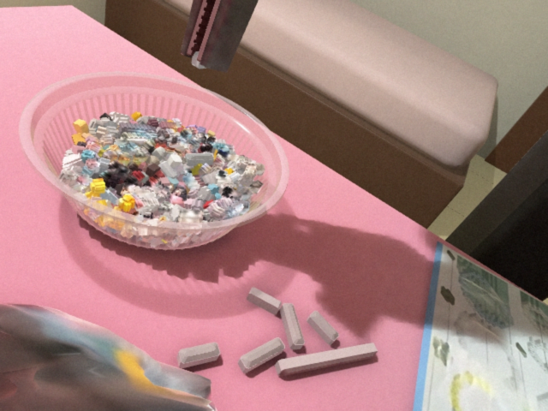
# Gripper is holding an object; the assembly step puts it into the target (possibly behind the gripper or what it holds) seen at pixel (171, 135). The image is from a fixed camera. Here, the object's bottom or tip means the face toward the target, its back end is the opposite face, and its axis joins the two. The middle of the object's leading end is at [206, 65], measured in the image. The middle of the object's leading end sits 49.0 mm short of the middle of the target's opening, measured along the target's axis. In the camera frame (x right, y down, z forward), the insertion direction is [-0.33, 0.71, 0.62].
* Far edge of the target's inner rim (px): [184, 83]
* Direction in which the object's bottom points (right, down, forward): [-0.30, 0.78, 0.55]
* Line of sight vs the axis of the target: 57 deg
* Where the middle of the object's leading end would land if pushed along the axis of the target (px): [189, 137]

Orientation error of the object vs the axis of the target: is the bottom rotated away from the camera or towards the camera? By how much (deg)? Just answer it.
Towards, 5 deg

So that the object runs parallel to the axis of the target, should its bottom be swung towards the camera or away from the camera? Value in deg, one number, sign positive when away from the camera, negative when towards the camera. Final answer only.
5

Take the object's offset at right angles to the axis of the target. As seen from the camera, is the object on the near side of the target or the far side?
far

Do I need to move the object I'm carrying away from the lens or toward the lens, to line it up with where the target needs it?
I need to move it toward the lens.

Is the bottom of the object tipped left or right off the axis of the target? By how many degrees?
Right, 2 deg
